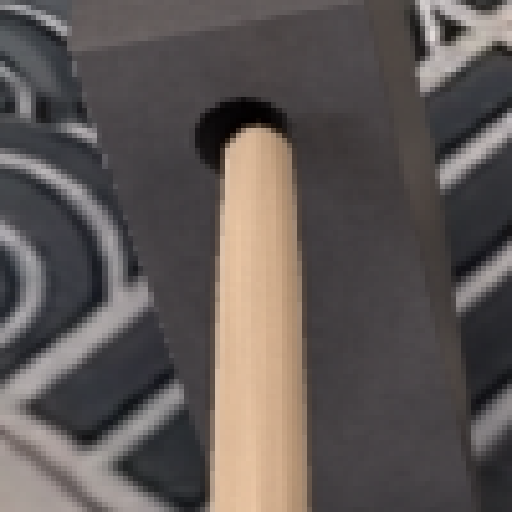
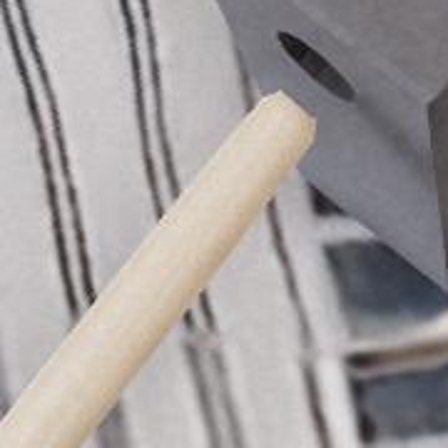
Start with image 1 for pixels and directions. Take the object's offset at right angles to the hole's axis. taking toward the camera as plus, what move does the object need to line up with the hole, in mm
-2 mm

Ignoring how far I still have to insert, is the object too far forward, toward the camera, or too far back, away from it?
It's too far forward.

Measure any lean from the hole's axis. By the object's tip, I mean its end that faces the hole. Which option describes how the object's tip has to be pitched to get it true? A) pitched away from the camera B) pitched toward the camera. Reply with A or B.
A

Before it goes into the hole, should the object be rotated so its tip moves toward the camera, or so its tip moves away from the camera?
It should be rotated so its tip moves away from the camera.

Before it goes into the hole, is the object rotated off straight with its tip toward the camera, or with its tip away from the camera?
It's rotated with its tip toward the camera.

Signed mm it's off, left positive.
-1 mm
